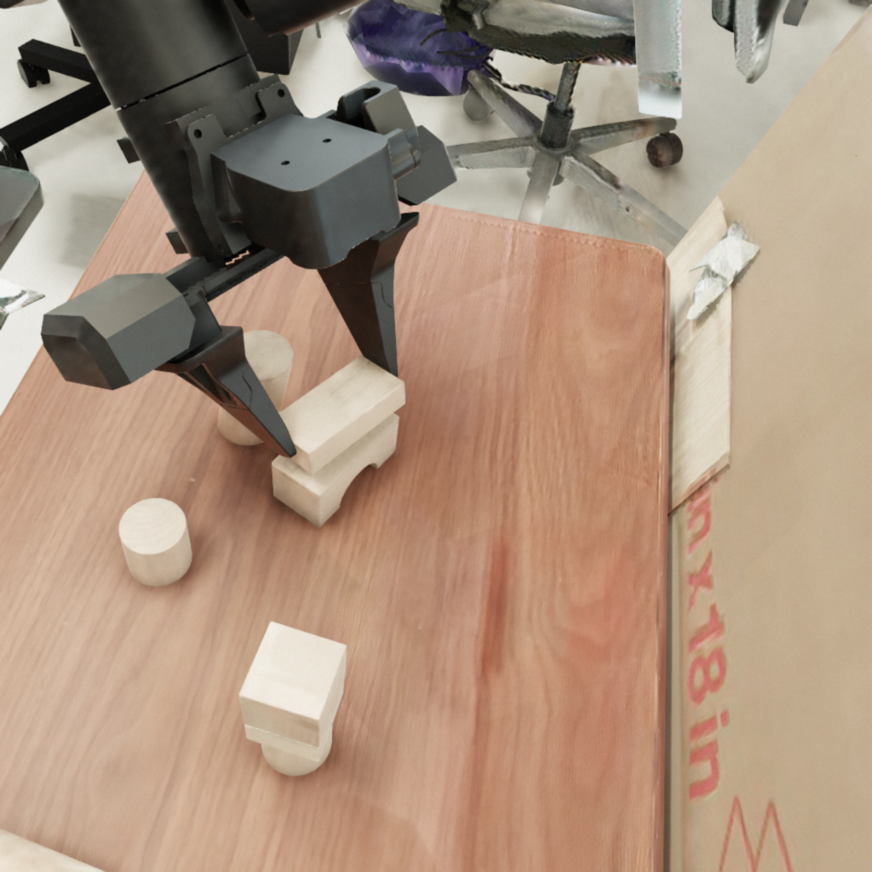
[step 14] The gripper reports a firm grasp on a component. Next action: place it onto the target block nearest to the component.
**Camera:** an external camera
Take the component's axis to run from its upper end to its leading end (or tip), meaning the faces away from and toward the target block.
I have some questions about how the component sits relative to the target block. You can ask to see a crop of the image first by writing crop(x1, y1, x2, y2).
crop(170, 360, 440, 630)
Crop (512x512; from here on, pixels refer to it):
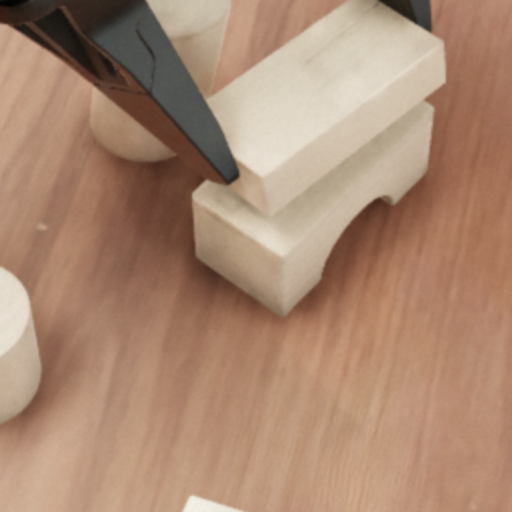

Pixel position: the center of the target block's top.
(316, 148)

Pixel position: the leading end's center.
(320, 119)

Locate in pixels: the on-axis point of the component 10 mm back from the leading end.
(316, 91)

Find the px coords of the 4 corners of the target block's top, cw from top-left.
(189, 192), (346, 48), (436, 106), (283, 257)

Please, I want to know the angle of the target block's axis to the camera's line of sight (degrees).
37

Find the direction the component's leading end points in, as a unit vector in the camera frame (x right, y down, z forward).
[0.02, 0.68, 0.73]

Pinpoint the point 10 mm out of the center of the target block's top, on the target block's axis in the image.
(317, 123)

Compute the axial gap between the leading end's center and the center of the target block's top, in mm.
11.8

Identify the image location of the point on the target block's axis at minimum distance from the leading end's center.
(317, 119)

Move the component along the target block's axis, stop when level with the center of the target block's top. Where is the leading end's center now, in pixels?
(319, 148)

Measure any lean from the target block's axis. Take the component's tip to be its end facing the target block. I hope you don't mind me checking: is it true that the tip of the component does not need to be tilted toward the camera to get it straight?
Yes

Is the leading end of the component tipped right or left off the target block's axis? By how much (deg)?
7° right

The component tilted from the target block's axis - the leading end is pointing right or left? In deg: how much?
7° right

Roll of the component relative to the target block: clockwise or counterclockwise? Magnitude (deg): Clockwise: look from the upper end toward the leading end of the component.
7° clockwise

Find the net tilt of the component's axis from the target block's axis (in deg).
9
